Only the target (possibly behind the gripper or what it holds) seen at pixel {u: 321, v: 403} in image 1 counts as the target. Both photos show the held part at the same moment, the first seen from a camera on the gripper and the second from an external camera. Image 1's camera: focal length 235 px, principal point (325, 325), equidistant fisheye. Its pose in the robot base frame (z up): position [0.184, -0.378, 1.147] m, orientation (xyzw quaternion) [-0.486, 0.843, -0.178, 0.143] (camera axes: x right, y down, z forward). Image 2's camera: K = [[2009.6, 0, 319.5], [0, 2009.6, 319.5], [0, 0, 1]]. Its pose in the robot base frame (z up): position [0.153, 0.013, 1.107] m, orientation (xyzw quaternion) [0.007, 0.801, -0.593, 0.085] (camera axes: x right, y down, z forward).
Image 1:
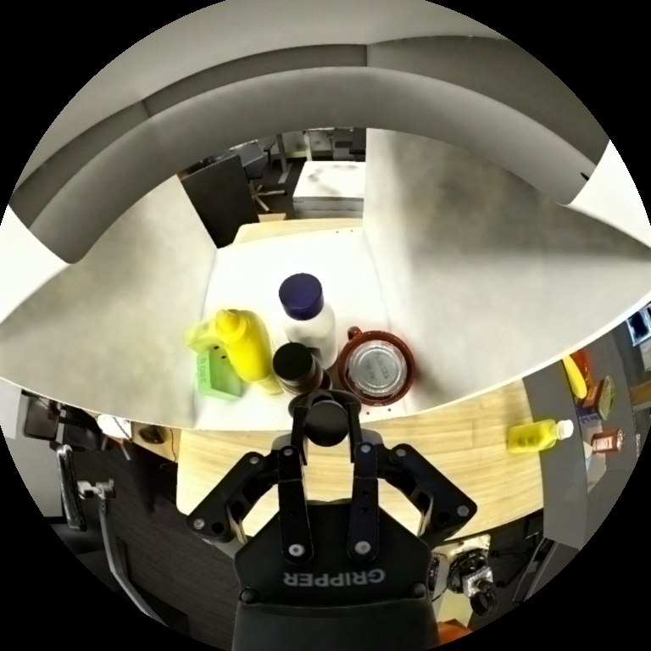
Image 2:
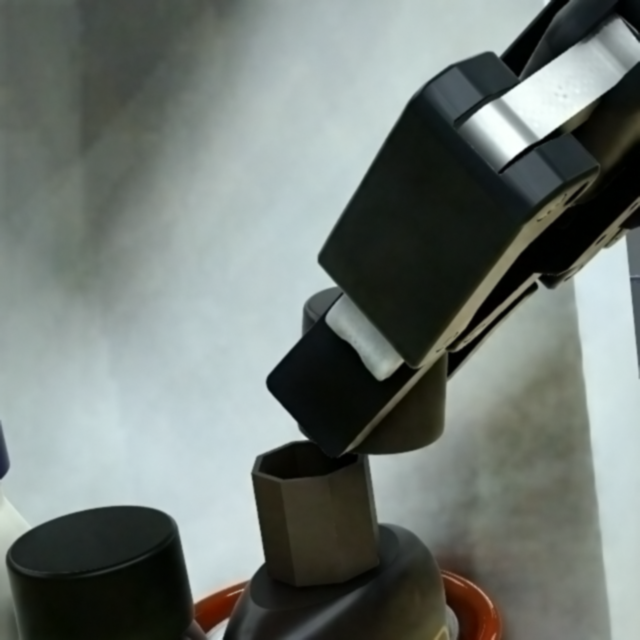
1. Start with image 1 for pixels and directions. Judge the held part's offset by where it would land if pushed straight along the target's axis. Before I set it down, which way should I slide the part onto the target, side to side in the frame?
Left
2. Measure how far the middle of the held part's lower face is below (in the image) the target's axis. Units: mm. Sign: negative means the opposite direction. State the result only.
13.2
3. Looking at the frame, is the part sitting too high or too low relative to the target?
Too low
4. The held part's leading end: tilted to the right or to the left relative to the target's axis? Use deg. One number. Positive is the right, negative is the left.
-2.8
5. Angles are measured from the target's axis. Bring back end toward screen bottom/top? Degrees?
Toward screen top, 9.4°
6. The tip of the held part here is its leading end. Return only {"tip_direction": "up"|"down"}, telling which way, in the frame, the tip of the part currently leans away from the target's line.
{"tip_direction": "up"}
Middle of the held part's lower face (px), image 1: (327, 419)
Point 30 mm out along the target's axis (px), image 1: (317, 398)
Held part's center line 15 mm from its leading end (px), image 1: (326, 422)
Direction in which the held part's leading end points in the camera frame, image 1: [0.02, 0.29, 0.96]
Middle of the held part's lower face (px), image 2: (370, 426)
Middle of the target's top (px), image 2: (309, 458)
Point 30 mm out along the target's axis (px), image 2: (287, 321)
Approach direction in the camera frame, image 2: [0.14, 0.95, 0.28]
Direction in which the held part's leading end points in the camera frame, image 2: [-0.02, 0.94, 0.33]
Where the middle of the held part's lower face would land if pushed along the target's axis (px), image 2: (375, 455)
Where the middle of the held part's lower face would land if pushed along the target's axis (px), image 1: (327, 420)
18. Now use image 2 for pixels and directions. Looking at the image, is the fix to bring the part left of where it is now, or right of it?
The fix is to bring it left.
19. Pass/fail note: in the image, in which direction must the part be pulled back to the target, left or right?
Left
